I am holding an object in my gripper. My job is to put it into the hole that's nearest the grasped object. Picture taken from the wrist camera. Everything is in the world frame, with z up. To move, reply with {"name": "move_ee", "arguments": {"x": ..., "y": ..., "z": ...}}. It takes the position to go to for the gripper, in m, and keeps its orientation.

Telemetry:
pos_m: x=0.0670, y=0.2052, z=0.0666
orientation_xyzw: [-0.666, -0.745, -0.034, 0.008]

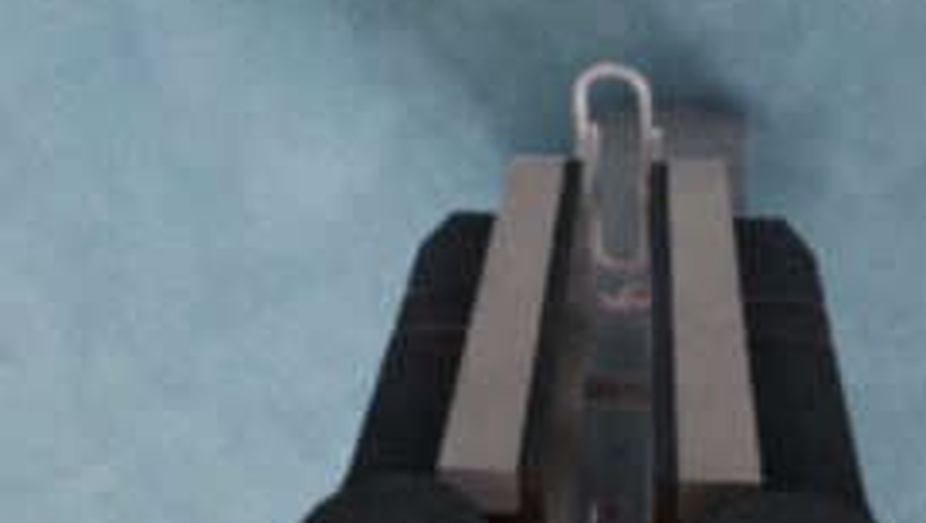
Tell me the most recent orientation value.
[-0.666, -0.745, -0.034, 0.008]
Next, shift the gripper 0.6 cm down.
{"name": "move_ee", "arguments": {"x": 0.0670, "y": 0.2052, "z": 0.0606}}
